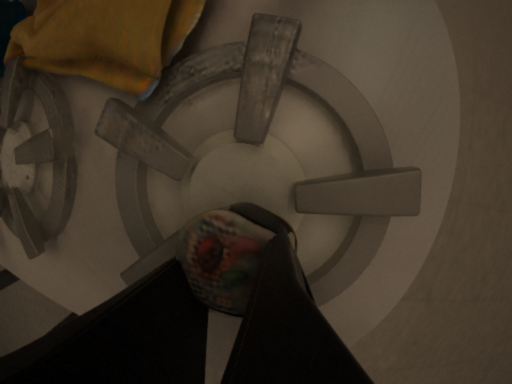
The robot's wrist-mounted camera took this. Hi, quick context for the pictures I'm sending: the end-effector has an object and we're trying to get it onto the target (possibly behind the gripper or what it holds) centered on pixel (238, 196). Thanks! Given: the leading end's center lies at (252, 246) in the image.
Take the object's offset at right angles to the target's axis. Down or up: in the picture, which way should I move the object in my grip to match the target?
up
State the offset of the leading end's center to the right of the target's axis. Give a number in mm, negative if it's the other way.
8.1
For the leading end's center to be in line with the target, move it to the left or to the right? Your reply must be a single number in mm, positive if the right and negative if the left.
-8.1
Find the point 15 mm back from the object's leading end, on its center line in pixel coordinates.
(243, 266)
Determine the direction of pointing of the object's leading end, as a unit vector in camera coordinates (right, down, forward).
[0.16, -0.19, 0.97]
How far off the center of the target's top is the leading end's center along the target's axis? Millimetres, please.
15.5 mm
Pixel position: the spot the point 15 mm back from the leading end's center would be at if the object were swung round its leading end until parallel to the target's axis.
(244, 266)
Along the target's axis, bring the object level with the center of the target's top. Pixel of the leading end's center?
(258, 232)
